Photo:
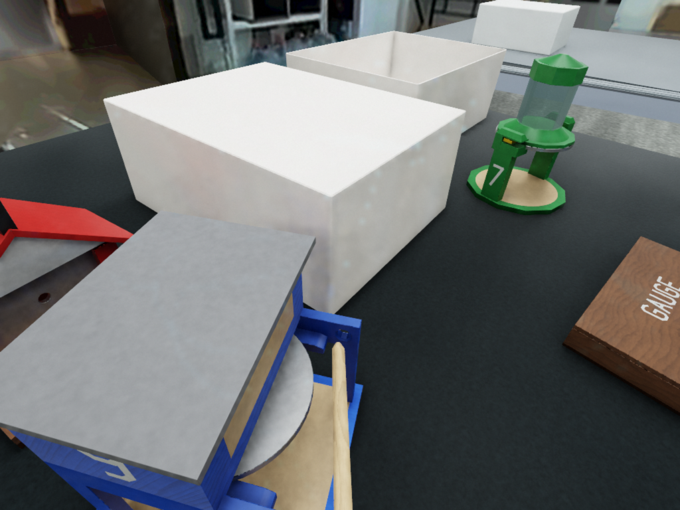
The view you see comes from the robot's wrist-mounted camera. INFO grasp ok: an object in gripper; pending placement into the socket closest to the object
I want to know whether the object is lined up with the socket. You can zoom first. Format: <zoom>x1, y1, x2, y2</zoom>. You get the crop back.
<zoom>290, 300, 390, 400</zoom>
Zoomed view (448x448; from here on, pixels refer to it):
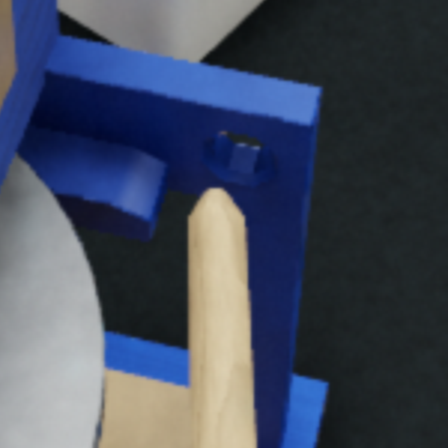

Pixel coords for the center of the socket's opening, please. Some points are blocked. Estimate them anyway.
(239, 158)

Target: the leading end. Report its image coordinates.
(215, 195)

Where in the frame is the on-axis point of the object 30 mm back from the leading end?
(220, 367)

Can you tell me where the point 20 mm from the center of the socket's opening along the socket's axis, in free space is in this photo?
(208, 266)

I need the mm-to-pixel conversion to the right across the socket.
6.5

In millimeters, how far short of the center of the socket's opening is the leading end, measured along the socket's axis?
14.8 mm

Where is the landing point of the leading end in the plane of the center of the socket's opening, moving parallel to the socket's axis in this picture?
(238, 117)

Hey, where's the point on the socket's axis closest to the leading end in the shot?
(217, 237)

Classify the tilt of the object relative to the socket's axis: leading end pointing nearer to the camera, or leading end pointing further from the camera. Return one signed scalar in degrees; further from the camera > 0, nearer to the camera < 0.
9

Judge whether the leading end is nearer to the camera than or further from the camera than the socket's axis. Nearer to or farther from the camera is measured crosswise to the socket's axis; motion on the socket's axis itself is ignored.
Nearer

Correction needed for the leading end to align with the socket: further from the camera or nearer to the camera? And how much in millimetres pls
Further, 9.7 mm
